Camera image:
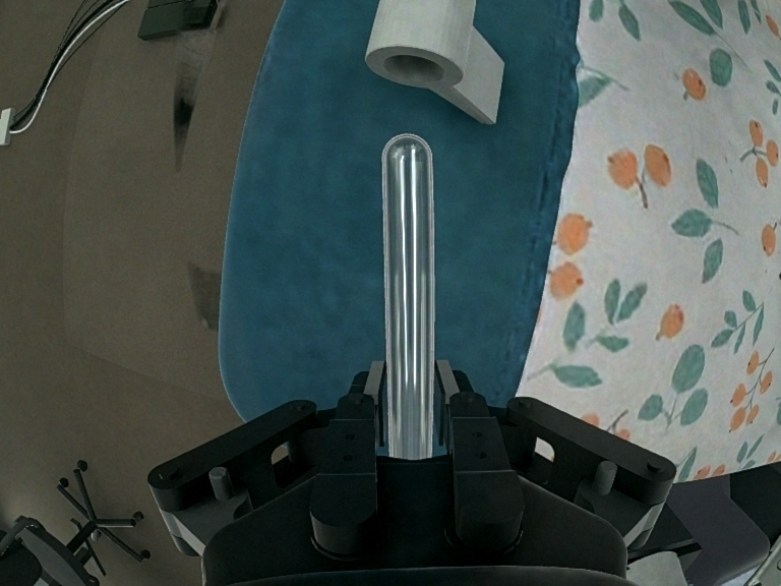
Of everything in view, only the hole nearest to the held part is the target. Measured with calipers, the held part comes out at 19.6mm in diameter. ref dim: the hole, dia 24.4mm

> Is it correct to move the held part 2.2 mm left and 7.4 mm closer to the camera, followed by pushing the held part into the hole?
No. Tilt the held part's tail end 12° left and 2° farther from the camera, pivoting on its leading end. Then make that move, and slide it straight in.
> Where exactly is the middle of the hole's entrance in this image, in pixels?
(413, 69)
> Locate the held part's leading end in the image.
(406, 134)
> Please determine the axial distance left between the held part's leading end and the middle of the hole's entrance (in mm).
25.9 mm
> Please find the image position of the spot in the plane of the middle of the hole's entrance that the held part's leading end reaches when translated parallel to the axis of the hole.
(418, 77)
